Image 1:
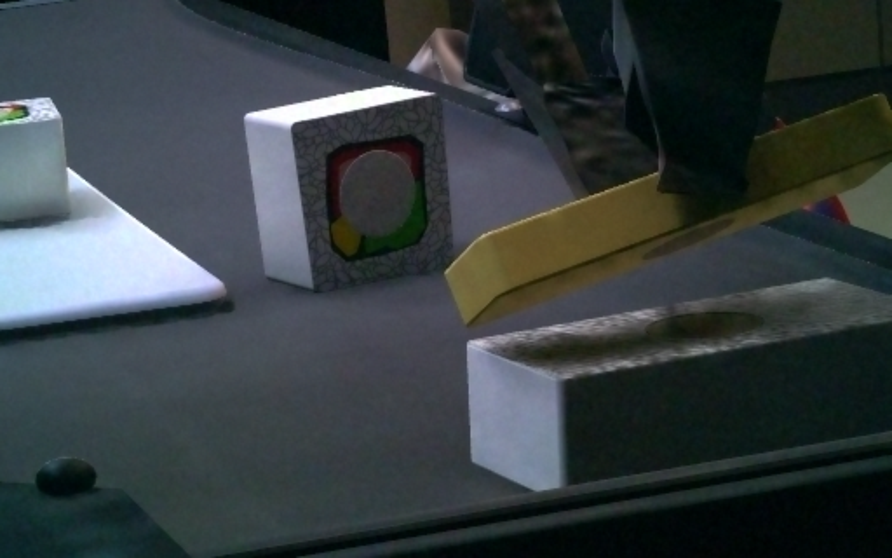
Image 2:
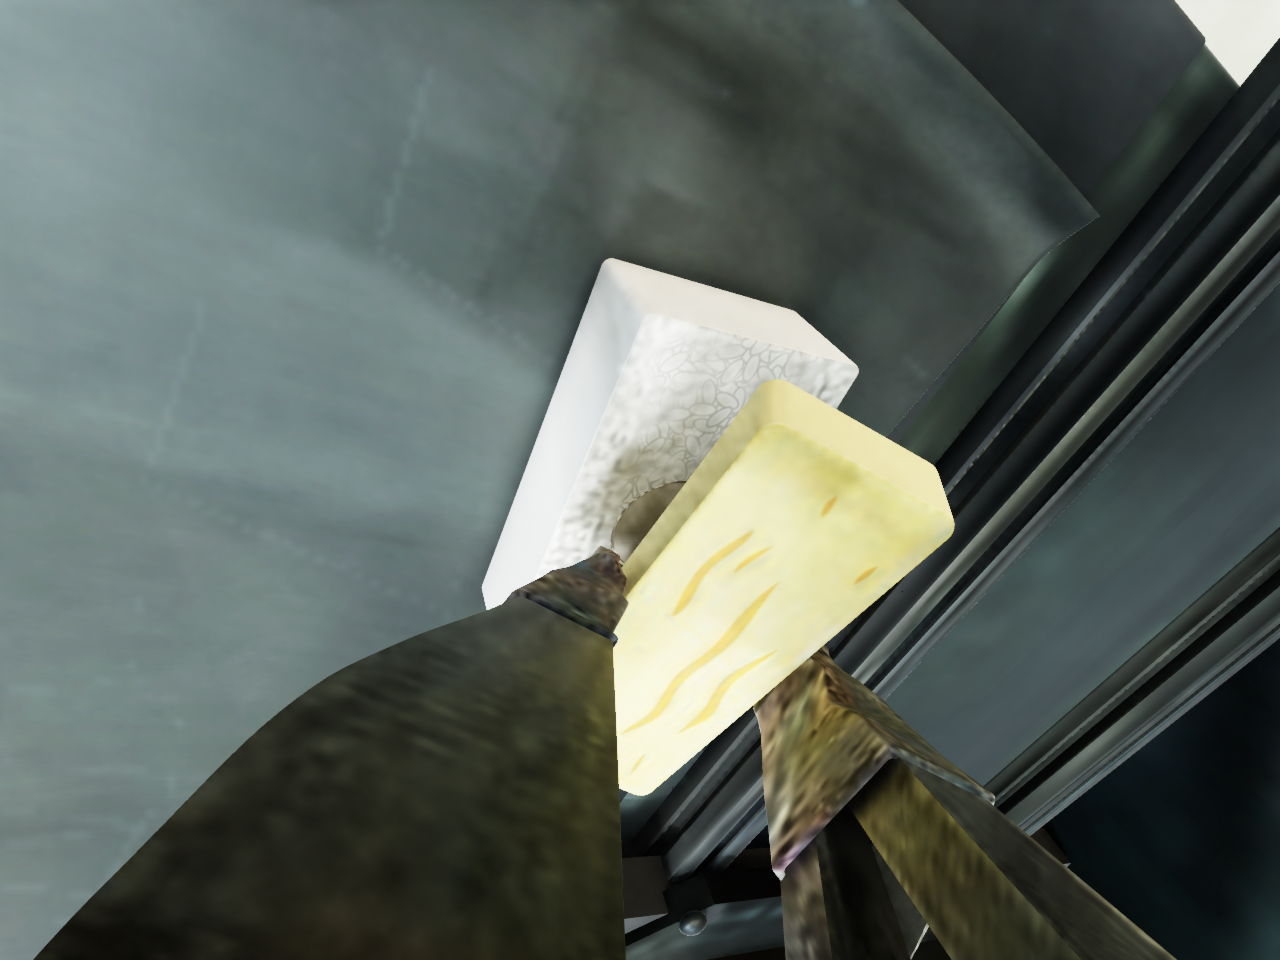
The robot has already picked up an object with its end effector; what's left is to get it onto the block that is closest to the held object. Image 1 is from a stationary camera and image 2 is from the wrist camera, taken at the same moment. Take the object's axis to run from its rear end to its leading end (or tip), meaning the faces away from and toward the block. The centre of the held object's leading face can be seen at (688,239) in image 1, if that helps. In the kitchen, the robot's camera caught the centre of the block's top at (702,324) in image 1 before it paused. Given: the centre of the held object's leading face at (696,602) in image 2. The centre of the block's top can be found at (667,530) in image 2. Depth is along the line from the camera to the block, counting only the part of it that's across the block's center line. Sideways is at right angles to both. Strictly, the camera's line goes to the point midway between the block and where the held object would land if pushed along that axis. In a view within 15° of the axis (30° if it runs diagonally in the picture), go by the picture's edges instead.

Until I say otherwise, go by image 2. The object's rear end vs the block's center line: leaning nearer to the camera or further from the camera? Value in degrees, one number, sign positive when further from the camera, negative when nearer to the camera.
-11
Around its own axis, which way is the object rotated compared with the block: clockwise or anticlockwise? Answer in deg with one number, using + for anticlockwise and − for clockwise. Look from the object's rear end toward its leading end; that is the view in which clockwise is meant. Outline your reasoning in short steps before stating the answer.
Across its leading end, its midline runs from (621,565) to (768,637)
Matched to the block, that would run from (618,570) to (772,634)
So it's rolled about 5° clockwise
Answer: -5
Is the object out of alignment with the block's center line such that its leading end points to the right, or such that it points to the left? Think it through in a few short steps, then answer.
Leading end at (696,602)
10 mm back along its center line: (690,656)
If it were straight, that would be at (722,655)
The difference has a component of 29.0 px to the left
At about 7.24 px/mm, that's 29.0 / 7.24 = 4.0 mm
Its rear end leans asin(4.0 / 10) = 24° that way, so its leading end points to the right
Answer: Right
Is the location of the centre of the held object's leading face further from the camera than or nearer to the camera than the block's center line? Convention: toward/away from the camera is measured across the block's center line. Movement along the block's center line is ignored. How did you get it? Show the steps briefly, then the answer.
Image 2: leading end at (696,602), block at (667,530)
Image 1: leading end at (688,239), block at (702,324)
Let g be the gap along the axis, d the offset away from image 2's camera, and s the offset to the right in image 2
s ≈ -0.9 mm
In image 2 it looks 11.5 mm out along the axis: 0.72 g + 0.69 d = 11.5
In image 1 it looks 14.1 mm out along the axis: 0.98 g - 0.2 d - 0.07 s = 14.1
Solving: g = 14.6 mm, d = 1.4 mm
Answer: Further
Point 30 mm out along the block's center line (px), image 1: (689,146)
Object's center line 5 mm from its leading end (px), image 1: (676,211)
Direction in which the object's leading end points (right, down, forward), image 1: [0.38, 0.92, -0.14]
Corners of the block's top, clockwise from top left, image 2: (649,303), (866,367), (677,674), (494,672)
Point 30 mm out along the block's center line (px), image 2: (742,678)
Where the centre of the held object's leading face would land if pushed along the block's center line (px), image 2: (664,538)
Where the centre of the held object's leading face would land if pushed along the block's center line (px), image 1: (694,326)
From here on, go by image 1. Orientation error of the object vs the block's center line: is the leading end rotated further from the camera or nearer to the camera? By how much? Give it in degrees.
18° nearer
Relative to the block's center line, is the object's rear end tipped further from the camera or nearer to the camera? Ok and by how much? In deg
18° further
